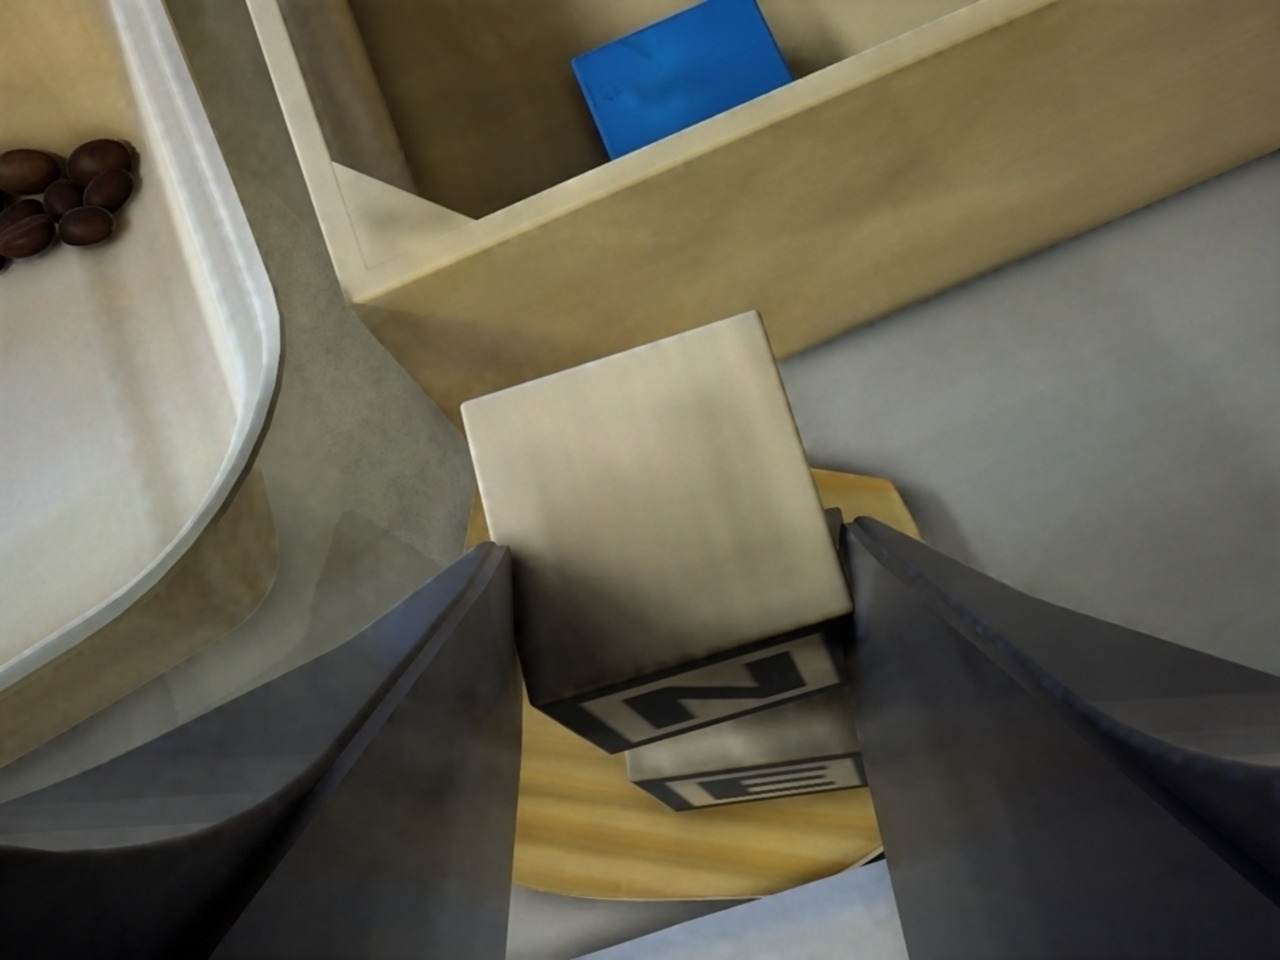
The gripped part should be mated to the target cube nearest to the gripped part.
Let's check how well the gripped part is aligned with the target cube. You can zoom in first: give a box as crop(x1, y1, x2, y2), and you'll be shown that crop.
crop(520, 320, 1080, 880)
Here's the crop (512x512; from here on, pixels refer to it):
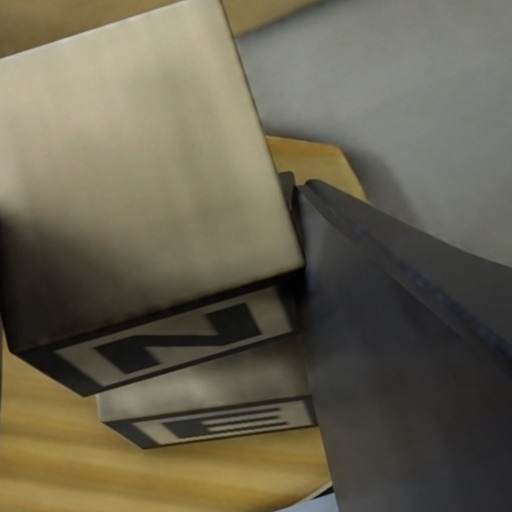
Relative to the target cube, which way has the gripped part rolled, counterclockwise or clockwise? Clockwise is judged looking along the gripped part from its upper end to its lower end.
counterclockwise
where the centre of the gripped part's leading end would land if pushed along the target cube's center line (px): (186, 273)
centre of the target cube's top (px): (196, 294)
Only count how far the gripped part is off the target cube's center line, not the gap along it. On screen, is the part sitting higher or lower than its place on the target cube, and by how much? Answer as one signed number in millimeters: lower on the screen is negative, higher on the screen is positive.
+2.7 mm
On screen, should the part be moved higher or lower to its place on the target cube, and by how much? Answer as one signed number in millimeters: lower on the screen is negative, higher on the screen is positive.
-2.7 mm
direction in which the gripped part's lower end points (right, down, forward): [0.19, 0.32, 0.93]
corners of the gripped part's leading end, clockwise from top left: (22, 166), (250, 94), (325, 328), (80, 400)
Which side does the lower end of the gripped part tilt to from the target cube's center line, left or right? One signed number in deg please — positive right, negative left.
-0.4
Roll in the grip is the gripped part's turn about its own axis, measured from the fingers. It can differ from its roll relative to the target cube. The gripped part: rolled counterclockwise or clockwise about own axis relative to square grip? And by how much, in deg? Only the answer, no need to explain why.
11.2° counterclockwise
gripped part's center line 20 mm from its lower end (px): (138, 195)
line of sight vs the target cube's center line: 14.4°
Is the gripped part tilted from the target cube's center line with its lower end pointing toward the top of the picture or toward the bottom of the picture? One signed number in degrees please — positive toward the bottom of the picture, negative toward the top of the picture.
0.0
